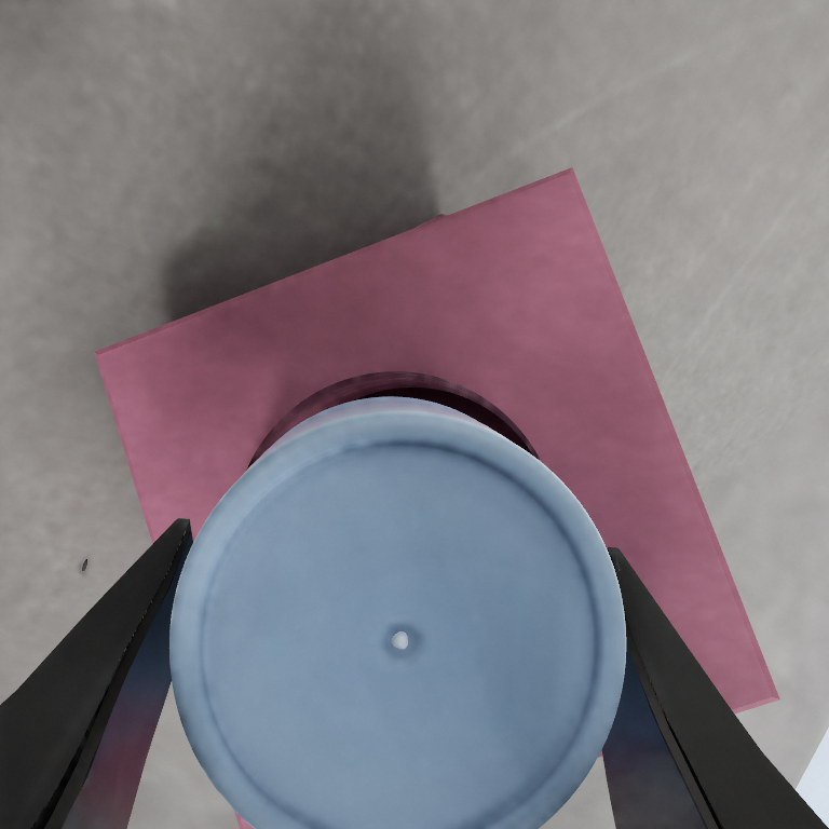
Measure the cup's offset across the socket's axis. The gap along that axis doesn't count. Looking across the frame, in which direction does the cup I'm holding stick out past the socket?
To the right.

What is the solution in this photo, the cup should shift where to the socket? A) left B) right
A

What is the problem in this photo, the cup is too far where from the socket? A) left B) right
B

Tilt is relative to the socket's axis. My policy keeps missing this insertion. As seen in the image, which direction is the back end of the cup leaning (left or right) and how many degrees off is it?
Right, 9 degrees

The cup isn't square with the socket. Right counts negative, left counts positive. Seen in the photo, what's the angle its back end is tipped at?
-9°

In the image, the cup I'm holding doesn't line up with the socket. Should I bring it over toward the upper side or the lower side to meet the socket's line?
upper

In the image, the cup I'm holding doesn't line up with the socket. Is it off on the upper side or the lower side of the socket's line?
lower
